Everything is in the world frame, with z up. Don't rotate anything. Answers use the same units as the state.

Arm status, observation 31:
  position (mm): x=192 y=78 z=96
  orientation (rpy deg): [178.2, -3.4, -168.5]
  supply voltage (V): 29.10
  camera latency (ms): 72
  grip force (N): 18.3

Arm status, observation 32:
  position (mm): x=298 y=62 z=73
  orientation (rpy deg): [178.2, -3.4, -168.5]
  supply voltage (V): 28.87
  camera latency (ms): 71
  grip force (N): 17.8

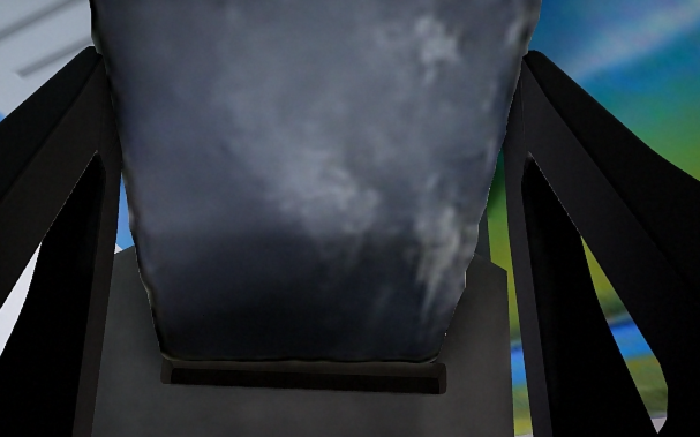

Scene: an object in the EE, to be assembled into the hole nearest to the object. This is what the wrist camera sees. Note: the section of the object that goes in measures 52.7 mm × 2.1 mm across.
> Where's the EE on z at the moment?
73
